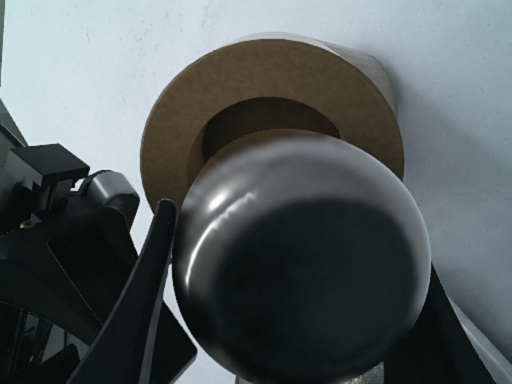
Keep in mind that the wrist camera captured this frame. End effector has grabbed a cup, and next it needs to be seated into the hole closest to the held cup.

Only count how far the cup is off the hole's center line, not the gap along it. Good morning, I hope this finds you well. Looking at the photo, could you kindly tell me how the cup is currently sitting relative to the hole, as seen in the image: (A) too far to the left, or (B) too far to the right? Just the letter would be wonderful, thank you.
B
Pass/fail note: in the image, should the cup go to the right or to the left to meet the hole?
To the left
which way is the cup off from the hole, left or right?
right
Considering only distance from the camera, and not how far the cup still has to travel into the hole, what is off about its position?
It is too far from the camera
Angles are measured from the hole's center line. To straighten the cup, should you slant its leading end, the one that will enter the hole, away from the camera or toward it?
toward
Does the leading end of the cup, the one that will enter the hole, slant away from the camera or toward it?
away
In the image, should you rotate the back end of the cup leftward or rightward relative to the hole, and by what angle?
Leftward, 9°
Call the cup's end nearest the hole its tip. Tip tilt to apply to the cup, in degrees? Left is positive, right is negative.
-9°
